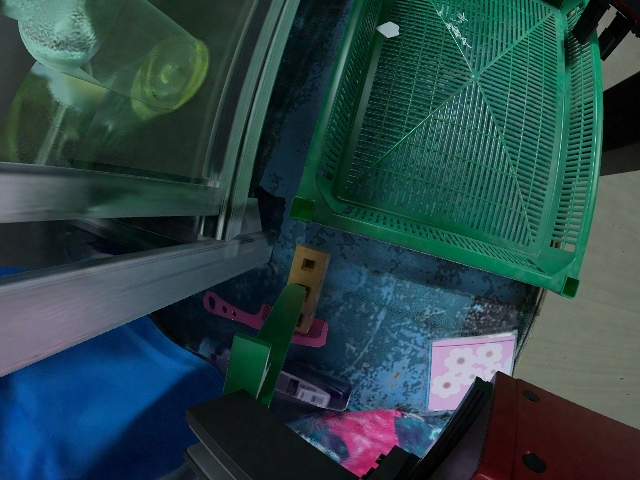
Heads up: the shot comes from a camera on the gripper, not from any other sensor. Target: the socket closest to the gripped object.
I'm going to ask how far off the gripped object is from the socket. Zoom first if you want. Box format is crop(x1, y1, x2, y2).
crop(250, 230, 350, 330)
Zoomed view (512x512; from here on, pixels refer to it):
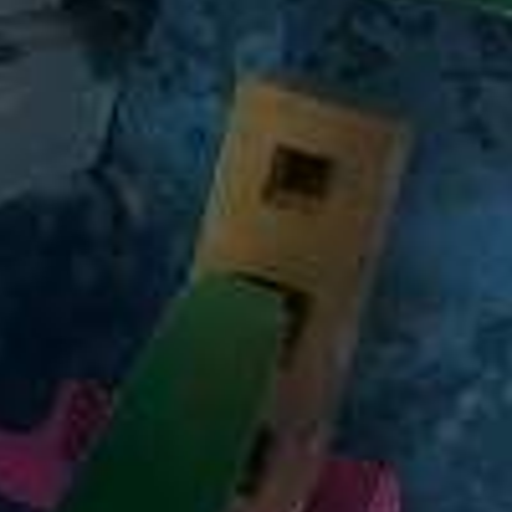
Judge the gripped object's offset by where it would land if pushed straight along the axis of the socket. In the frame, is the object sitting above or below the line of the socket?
Above
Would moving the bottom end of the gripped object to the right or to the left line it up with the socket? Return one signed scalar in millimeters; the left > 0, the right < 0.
-4
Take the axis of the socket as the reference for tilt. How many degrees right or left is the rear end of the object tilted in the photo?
8° right.
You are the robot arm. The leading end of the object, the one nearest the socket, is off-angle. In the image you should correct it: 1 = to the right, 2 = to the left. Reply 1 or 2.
1
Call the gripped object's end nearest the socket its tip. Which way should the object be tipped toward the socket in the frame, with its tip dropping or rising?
dropping
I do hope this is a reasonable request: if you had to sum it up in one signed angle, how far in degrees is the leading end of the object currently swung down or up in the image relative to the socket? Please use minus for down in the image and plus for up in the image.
+3°
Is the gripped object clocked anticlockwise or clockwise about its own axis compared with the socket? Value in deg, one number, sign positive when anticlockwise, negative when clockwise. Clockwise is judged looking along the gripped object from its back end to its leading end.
-3
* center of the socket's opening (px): (260, 321)
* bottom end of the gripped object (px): (235, 317)
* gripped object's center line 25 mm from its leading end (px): (216, 360)
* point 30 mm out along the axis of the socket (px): (217, 362)
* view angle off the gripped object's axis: 20°
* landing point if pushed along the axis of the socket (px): (242, 310)
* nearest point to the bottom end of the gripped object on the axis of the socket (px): (253, 328)
